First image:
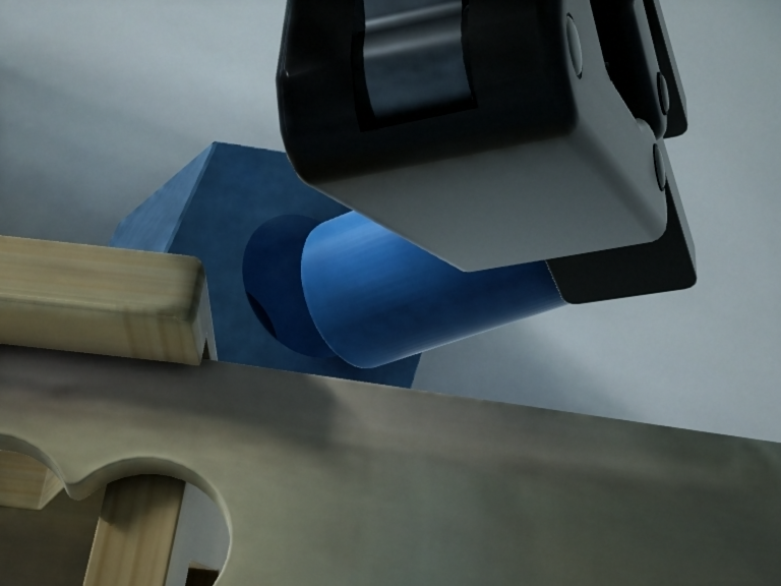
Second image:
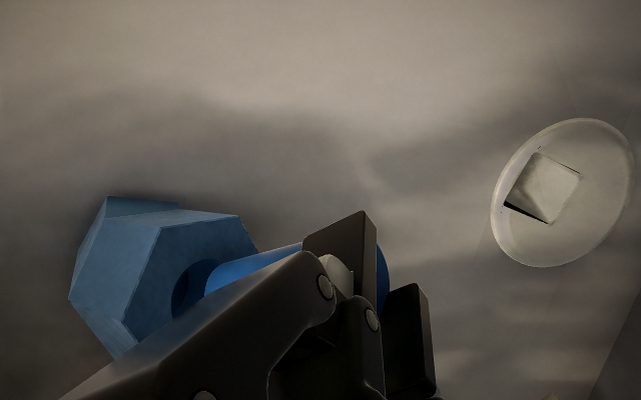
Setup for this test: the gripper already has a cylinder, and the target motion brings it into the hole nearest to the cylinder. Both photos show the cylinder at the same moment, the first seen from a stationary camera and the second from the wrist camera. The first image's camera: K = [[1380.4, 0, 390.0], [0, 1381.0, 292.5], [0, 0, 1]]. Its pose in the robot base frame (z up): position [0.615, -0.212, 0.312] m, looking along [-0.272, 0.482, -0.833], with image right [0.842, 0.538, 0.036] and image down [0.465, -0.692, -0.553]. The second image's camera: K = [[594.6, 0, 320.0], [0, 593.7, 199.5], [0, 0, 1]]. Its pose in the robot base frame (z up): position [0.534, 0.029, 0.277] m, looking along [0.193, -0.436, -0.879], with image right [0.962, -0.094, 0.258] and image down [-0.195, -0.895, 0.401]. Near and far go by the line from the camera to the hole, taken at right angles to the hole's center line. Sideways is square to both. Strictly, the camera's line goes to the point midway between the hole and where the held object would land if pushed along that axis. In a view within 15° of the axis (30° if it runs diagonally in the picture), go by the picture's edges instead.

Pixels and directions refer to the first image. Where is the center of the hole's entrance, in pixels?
[308, 285]

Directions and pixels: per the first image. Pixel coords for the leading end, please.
[345, 296]

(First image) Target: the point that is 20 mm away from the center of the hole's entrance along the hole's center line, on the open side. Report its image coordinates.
[368, 246]

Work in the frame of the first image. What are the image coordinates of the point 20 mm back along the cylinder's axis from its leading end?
[434, 264]

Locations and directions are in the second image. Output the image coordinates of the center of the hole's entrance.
[206, 299]

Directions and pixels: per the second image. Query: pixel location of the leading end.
[233, 301]

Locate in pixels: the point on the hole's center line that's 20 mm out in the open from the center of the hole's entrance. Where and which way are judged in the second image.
[240, 308]

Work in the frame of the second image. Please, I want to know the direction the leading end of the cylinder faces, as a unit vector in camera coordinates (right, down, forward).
[-0.78, 0.25, 0.57]

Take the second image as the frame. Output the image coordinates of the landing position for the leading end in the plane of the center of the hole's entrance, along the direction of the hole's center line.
[219, 298]

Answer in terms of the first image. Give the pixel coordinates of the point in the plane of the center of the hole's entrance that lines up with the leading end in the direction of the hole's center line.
[320, 311]

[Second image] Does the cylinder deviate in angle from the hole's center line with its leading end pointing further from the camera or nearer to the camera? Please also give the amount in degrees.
Nearer, 2°

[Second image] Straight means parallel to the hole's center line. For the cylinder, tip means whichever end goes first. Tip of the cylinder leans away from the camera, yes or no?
No

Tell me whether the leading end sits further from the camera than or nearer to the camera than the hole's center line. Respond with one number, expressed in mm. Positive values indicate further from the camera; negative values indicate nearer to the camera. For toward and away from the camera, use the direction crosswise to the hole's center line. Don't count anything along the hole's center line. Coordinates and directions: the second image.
5.3

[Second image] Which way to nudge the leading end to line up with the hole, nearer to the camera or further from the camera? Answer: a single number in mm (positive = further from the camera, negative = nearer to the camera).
-5.3

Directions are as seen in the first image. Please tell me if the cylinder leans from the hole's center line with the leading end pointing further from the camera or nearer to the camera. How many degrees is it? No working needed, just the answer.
Nearer, 16°

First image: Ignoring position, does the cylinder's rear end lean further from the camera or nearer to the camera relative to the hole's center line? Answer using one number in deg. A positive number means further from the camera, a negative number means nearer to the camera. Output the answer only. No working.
16
